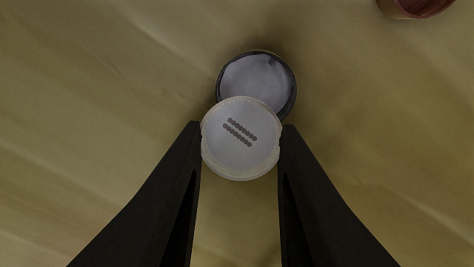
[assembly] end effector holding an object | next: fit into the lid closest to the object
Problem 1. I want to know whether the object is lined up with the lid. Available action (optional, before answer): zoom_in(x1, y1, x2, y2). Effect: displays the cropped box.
zoom_in(120, 0, 330, 210)
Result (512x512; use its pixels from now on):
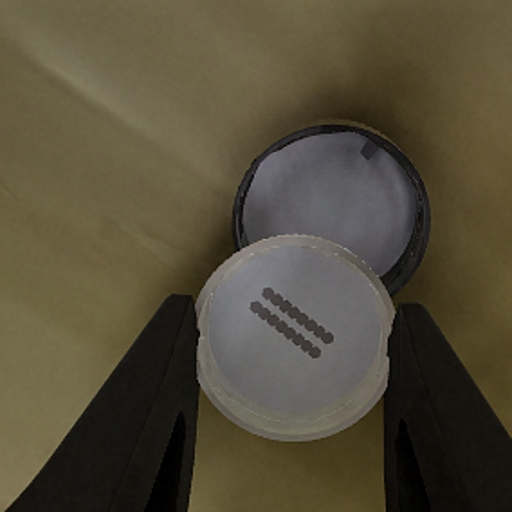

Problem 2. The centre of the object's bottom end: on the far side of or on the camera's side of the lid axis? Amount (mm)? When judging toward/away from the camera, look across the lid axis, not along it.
Far side, 5.4 mm

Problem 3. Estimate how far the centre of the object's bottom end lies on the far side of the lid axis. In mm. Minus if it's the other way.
5.4

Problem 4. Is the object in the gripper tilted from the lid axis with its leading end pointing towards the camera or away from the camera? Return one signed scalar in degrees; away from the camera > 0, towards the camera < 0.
14.4

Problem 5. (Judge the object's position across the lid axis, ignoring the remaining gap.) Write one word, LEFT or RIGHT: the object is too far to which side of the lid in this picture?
LEFT

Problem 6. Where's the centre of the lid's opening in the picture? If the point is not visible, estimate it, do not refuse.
[330, 229]

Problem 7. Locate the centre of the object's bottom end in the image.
[294, 327]

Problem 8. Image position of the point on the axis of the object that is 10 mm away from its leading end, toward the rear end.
[293, 341]

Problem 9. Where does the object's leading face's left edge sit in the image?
[201, 329]

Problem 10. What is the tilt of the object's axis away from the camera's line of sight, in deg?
11.9 degrees

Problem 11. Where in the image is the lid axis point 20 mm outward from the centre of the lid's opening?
[333, 260]

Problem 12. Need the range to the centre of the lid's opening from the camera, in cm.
12.2 cm

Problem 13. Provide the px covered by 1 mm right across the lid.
4.6

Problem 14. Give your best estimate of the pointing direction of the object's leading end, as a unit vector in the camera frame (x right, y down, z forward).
[0.02, -0.20, 0.98]

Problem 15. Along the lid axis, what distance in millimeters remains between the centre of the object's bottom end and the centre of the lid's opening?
36.7 mm

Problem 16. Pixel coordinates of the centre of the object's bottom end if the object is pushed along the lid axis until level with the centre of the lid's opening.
[298, 253]

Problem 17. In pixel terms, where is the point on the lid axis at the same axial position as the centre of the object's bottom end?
[336, 296]
